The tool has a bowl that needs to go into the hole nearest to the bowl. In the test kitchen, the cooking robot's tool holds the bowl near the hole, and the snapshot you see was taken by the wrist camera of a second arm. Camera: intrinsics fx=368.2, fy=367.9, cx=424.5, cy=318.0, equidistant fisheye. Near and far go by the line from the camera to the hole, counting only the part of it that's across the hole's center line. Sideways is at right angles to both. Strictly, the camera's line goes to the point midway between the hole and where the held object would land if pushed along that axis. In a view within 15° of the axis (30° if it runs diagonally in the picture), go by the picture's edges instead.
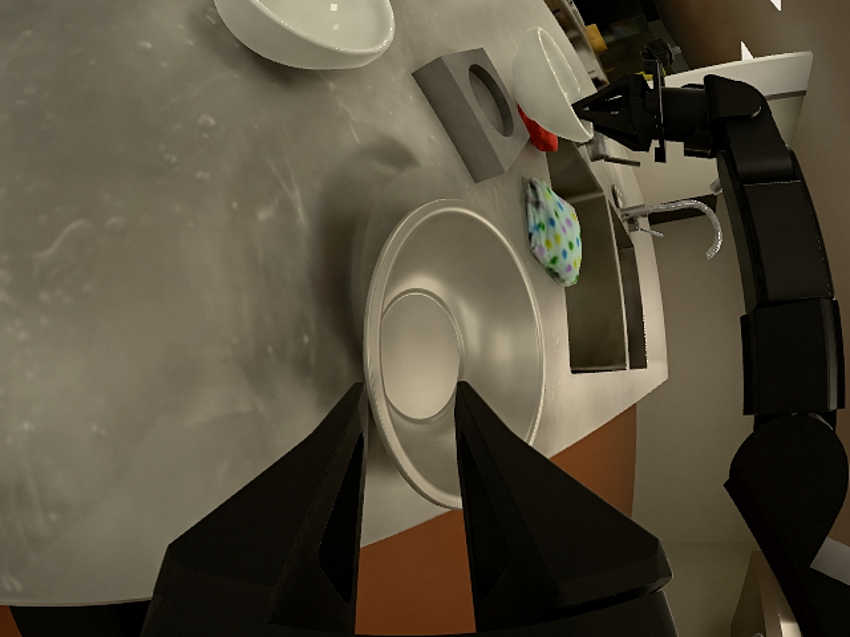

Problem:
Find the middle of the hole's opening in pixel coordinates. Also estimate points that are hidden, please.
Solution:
(492, 99)
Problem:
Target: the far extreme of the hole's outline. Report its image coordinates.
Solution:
(504, 95)
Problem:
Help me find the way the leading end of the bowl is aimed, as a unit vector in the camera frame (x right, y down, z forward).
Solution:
[-0.74, 0.12, 0.66]
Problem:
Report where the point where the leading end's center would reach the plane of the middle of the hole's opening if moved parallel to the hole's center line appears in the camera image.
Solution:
(502, 107)
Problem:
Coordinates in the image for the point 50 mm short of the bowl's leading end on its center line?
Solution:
(568, 81)
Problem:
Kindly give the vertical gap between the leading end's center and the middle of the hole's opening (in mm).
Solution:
24.6 mm
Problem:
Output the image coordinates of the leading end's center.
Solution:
(523, 98)
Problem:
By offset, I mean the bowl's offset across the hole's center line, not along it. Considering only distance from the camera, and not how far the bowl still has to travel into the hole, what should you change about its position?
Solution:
Move it closer to the camera
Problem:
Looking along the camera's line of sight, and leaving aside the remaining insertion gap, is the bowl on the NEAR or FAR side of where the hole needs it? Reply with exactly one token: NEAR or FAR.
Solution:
FAR
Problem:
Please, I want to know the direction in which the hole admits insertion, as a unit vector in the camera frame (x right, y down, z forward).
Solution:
[-0.76, 0.12, 0.64]
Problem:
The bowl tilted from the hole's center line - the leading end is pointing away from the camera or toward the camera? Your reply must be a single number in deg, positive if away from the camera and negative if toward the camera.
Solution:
1
